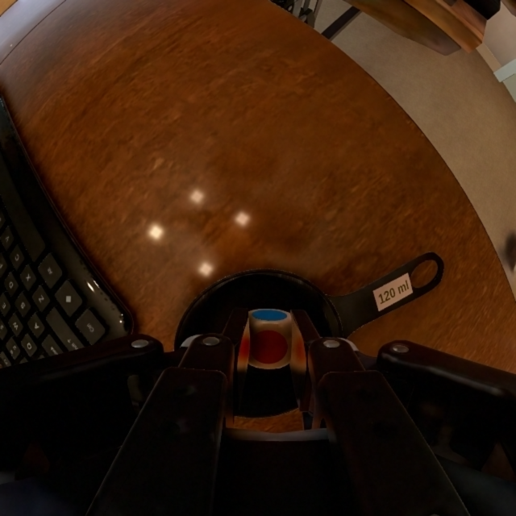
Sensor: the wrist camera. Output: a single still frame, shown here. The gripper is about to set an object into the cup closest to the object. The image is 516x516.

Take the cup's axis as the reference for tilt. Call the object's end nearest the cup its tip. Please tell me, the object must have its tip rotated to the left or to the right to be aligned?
To the left.
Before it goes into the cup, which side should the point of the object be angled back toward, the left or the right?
It should be angled back toward the left.
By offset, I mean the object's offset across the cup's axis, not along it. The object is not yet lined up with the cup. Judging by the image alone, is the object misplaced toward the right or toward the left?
Toward the right
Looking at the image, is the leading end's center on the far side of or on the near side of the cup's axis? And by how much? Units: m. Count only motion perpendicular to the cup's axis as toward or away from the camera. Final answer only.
0.012 m to the near side
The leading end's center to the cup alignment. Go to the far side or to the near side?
far side
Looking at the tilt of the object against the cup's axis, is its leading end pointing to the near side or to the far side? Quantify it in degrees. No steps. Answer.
1° to the near side
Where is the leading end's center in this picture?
(268, 328)
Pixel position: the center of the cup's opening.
(259, 352)
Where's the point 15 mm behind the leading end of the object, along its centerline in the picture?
(268, 341)
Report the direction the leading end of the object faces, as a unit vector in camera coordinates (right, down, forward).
[0.04, -0.09, 1.00]
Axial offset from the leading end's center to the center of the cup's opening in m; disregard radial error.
0.003 m
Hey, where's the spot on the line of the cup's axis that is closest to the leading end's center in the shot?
(259, 355)
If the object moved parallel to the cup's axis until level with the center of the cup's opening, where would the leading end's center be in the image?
(267, 327)
